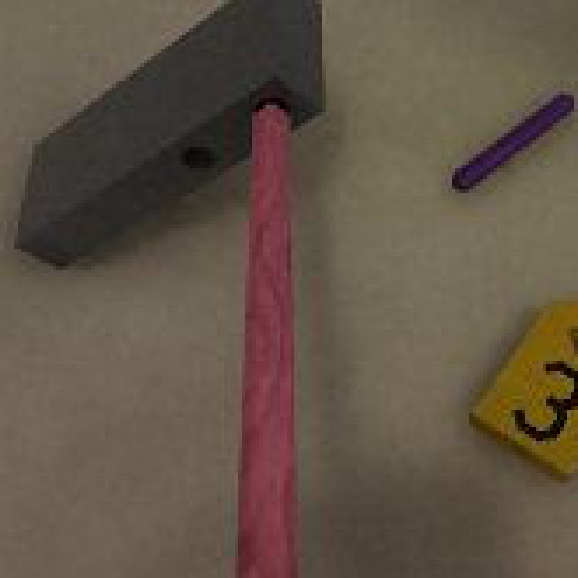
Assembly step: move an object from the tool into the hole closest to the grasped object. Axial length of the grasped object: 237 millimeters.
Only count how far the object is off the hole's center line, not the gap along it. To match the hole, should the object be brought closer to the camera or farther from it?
Farther
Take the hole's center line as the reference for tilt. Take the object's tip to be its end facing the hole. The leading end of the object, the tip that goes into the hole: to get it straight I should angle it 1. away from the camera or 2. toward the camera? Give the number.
2
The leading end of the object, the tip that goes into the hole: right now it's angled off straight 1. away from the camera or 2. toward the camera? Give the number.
1
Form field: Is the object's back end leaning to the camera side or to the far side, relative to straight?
The back end leans 20° to the camera side.
